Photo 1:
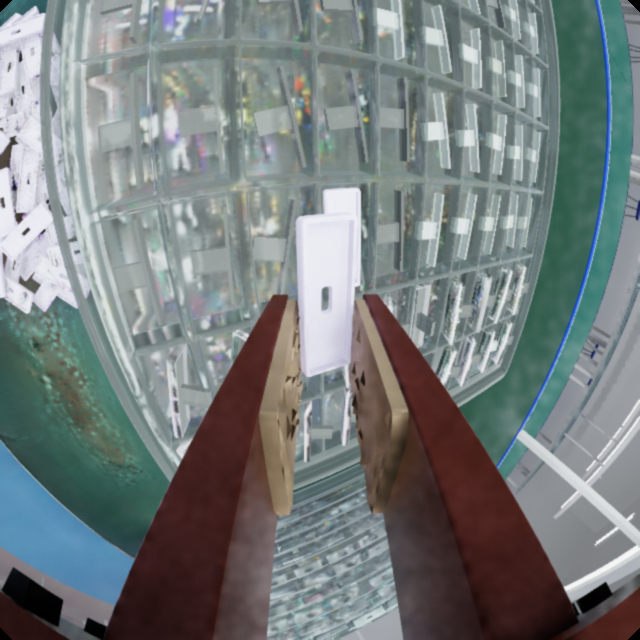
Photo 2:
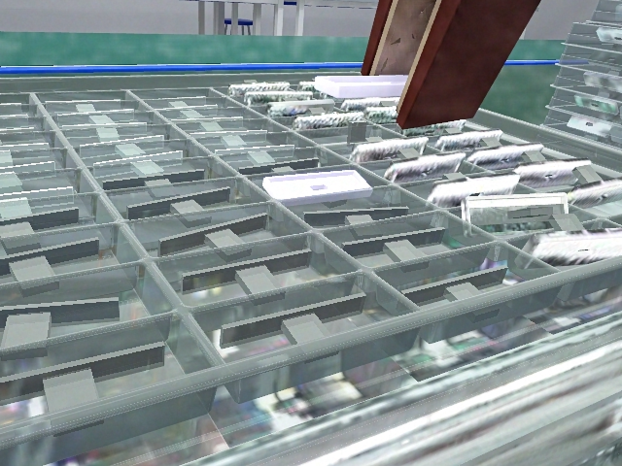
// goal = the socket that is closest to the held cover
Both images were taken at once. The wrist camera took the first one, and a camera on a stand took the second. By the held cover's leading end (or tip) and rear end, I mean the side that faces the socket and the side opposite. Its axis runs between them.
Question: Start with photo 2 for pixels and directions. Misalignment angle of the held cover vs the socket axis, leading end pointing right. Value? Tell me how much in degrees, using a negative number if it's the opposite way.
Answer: 0
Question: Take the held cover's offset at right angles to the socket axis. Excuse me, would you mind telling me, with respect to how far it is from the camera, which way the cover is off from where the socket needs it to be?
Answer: Too near the camera
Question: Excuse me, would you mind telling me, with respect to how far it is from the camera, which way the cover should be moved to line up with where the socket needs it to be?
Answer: Farther from the camera
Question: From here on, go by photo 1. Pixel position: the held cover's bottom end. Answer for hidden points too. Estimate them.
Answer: (323, 297)
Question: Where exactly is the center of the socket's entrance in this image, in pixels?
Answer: (286, 252)
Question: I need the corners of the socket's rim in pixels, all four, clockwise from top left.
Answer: (247, 190), (315, 184), (318, 303), (260, 318)
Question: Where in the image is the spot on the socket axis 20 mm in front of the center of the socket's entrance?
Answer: (314, 272)
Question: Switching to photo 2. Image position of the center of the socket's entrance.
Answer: (359, 205)
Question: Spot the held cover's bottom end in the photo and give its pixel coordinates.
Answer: (383, 92)
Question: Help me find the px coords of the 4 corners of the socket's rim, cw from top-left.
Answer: (279, 201), (393, 185), (437, 209), (317, 229)
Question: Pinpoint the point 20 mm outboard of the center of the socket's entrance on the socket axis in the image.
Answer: (367, 138)
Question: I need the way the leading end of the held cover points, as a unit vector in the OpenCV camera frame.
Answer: [-0.08, 0.91, 0.40]
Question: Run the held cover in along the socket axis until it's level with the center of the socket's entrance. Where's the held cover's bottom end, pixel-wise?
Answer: (368, 210)
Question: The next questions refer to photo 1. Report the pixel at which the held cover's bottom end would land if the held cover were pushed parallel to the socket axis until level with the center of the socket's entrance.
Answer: (272, 255)
